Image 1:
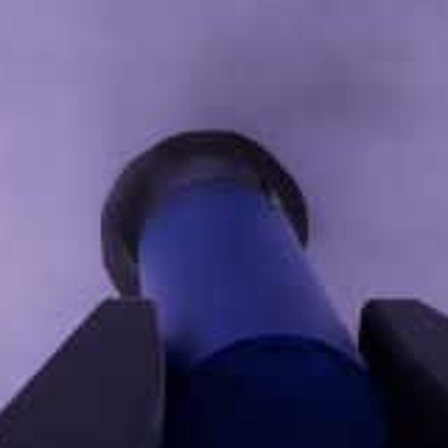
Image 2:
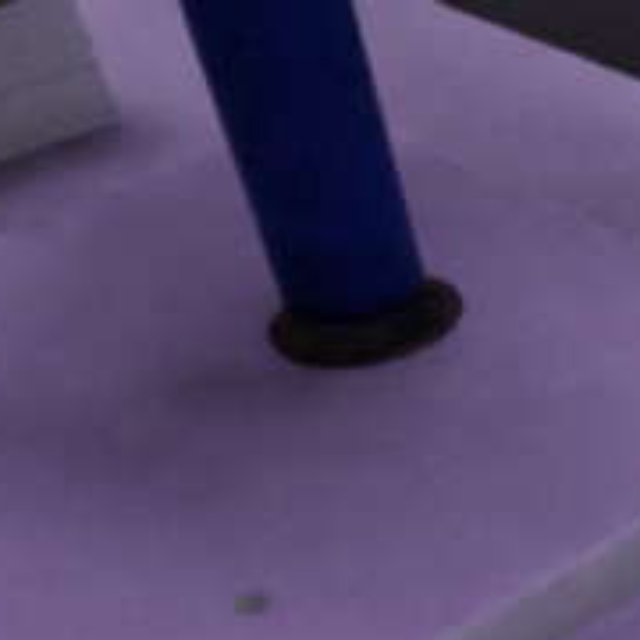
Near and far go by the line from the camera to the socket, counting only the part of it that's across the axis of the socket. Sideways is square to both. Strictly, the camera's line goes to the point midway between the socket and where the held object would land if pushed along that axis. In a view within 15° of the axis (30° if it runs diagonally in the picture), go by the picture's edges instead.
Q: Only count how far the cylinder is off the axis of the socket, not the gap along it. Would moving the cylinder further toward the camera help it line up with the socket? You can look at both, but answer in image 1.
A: Yes
